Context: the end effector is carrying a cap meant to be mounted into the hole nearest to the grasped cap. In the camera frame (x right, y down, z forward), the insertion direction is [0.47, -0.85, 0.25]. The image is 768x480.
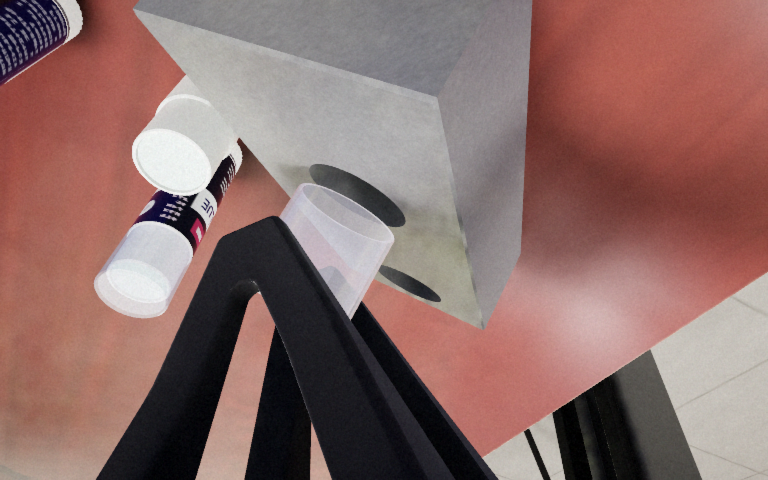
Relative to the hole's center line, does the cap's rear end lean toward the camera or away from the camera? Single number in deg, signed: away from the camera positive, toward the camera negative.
0
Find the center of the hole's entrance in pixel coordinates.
[356, 197]
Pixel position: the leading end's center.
[346, 214]
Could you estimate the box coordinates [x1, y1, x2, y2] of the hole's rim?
[309, 163, 405, 226]
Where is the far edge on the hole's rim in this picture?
[349, 209]
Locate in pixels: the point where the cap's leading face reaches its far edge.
[340, 225]
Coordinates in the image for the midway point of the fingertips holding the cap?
[283, 252]
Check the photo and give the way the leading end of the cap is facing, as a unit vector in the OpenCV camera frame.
[0.47, -0.85, 0.24]
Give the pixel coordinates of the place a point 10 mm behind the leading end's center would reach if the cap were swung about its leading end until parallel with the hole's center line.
[324, 251]
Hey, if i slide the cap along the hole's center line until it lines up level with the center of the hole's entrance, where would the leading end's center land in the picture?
[357, 195]
